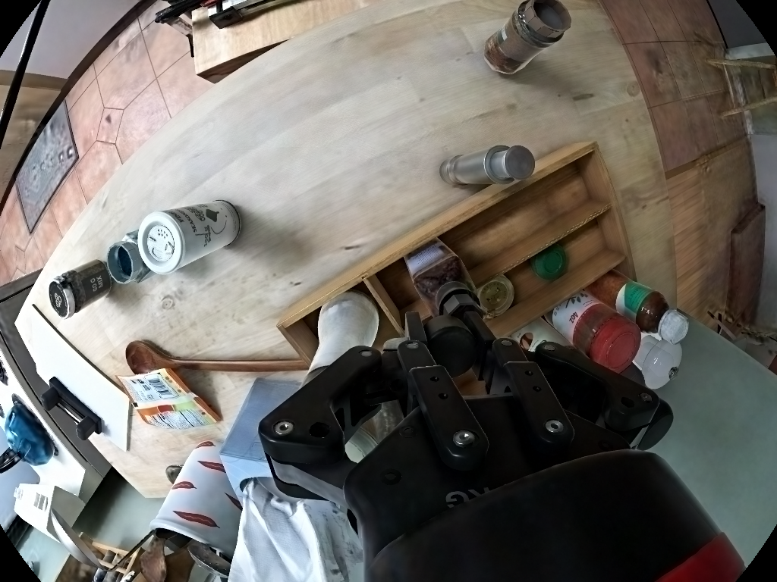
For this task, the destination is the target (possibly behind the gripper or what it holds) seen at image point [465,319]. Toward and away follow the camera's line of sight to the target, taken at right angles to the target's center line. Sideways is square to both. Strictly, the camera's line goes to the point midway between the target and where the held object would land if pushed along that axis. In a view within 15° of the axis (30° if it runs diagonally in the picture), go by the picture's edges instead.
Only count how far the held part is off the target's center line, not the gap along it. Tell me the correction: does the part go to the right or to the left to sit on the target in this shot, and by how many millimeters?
To the right, 16 millimeters
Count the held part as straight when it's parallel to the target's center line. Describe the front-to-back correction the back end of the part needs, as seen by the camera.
Leaning away from the camera
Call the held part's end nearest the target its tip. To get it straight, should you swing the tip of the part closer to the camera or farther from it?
closer
